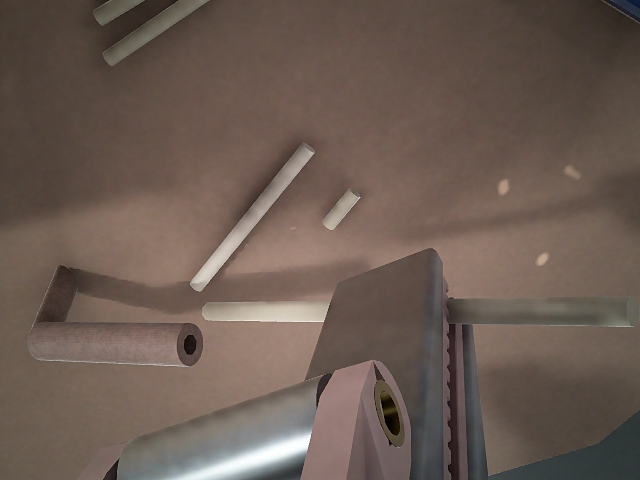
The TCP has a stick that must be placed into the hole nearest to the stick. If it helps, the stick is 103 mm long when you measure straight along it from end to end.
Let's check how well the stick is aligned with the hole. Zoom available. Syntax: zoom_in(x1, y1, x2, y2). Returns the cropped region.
zoom_in(140, 230, 330, 420)
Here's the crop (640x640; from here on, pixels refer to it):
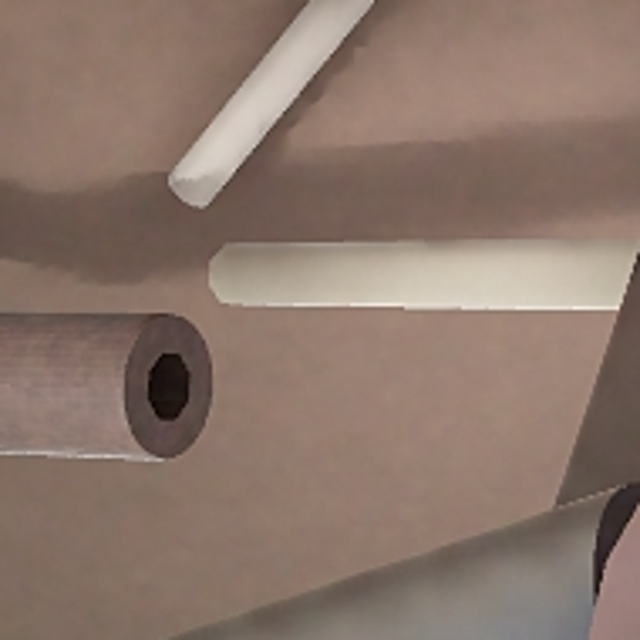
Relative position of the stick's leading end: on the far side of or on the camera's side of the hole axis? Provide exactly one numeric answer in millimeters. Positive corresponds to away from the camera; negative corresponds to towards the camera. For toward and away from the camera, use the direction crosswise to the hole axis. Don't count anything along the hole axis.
-6
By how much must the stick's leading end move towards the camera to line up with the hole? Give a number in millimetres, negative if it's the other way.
-6
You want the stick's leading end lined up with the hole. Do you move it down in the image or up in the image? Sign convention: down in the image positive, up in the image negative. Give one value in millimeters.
+8
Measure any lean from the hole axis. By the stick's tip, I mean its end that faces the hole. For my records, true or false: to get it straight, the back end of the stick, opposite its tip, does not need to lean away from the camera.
False
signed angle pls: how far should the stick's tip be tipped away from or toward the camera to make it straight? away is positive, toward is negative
-18°
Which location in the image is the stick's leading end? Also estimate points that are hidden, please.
[233, 274]
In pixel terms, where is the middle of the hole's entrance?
[169, 386]
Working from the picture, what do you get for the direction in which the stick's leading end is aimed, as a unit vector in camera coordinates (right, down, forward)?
[-0.69, 0.07, 0.72]
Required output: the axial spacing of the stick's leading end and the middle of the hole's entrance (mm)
10
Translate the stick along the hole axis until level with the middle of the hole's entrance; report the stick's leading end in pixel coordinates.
[125, 274]
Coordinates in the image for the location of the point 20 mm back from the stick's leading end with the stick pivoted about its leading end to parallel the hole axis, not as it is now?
[469, 273]
